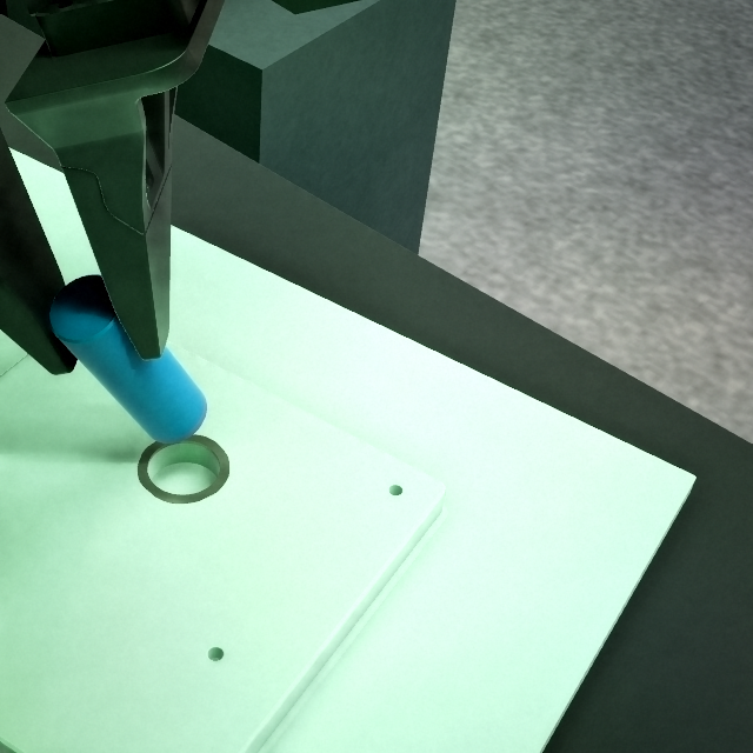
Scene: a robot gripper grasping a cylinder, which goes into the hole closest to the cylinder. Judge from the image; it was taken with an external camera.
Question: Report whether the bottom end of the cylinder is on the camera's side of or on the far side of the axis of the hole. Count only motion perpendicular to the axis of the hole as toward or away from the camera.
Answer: far side
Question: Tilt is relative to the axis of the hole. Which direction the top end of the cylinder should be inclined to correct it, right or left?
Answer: It should be inclined to the right.
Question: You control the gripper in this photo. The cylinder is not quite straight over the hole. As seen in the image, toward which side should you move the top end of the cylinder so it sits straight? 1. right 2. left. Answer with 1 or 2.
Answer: 1
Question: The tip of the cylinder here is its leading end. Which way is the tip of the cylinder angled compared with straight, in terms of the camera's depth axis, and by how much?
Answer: Away from the camera, 16°
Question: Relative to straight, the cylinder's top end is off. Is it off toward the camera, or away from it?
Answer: toward
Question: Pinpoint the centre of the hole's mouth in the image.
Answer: [184, 467]
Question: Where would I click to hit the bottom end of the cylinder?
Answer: [175, 413]
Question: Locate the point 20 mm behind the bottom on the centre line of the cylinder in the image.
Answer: [142, 374]
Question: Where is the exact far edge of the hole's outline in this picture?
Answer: [183, 440]
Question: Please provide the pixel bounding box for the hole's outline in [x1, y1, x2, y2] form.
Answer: [147, 440, 219, 494]
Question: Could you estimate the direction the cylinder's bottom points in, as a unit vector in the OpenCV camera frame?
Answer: [0.23, 0.45, 0.86]
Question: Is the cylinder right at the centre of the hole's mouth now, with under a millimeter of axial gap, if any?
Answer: no
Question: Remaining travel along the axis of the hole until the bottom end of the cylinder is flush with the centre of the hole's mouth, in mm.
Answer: 12 mm
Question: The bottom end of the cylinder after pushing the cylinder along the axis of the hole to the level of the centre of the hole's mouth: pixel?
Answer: [176, 448]
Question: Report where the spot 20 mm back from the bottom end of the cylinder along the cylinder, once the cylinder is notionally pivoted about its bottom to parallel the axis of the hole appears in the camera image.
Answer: [173, 351]
